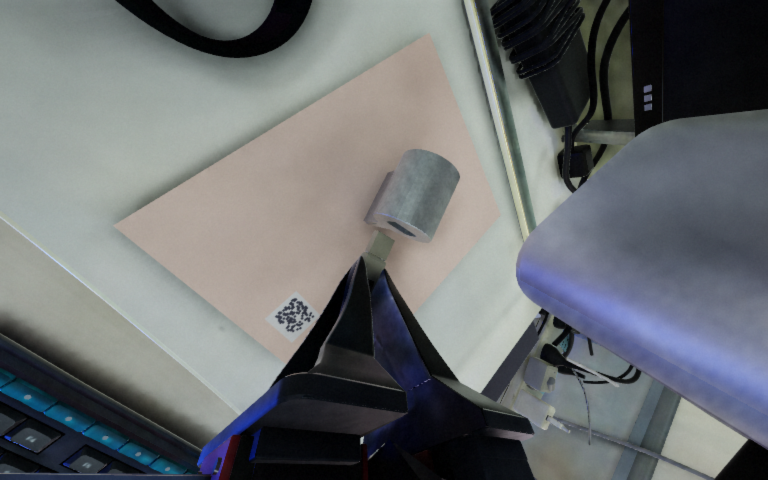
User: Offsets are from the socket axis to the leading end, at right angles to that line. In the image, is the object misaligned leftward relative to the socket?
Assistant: Yes
